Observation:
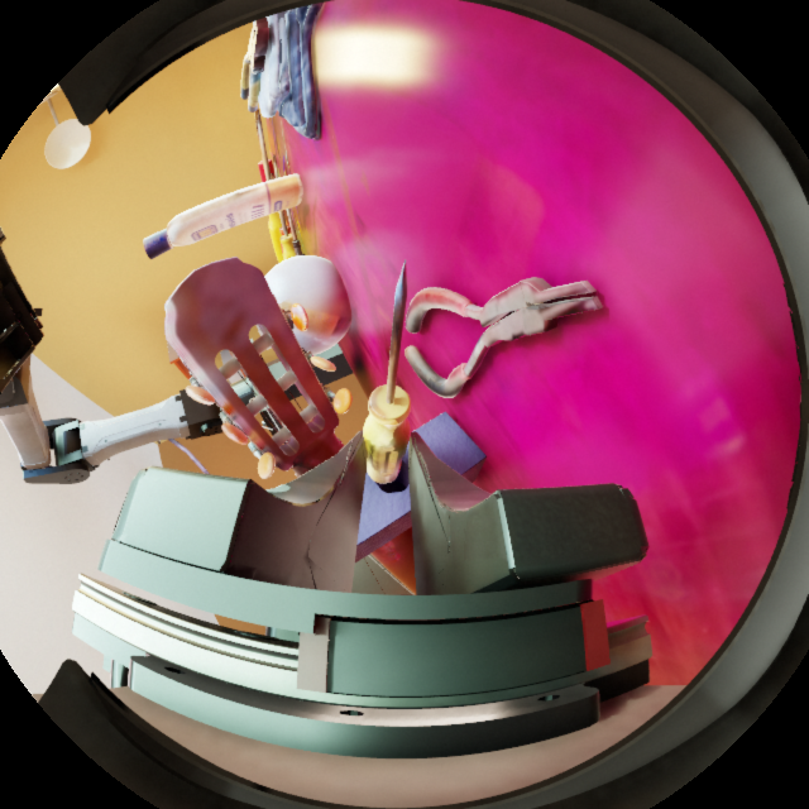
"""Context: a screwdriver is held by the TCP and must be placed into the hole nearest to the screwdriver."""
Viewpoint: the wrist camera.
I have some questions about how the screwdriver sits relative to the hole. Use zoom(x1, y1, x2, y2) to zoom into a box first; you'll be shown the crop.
zoom(310, 370, 450, 510)
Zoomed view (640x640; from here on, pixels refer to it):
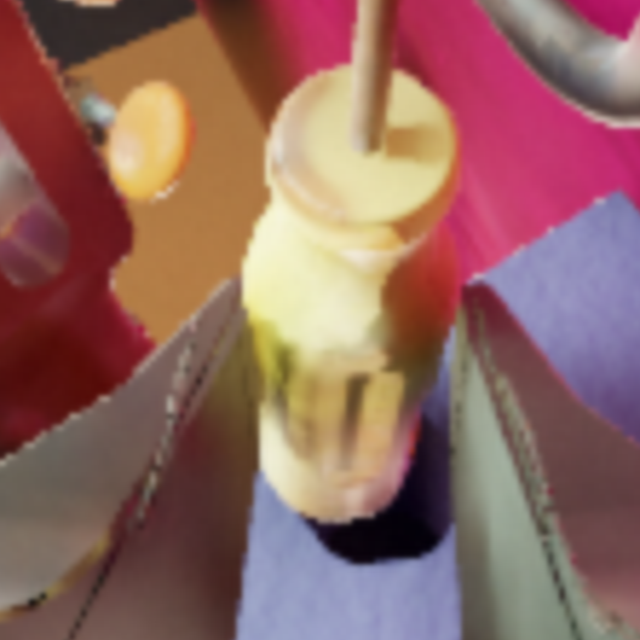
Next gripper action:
Tilt the screwdriver's rear end 5° left and 3° away from the camera, pivoting on its leading end. Move the screwdriver 4.8 mm right and 3.4 mm toward the camera. Then slide it straight in.
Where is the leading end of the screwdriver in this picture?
(335, 456)
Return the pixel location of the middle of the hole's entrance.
(379, 483)
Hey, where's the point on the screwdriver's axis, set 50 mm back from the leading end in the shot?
(355, 245)
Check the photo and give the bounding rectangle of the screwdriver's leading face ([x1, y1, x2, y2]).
[262, 390, 408, 523]
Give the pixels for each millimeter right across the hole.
8.5
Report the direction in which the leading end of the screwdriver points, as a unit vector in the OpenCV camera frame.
[-0.09, 0.54, 0.83]
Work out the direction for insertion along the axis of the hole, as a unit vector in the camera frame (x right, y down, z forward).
[-0.01, 0.58, 0.82]
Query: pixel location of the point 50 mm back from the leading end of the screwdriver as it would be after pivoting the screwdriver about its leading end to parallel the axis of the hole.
(307, 225)
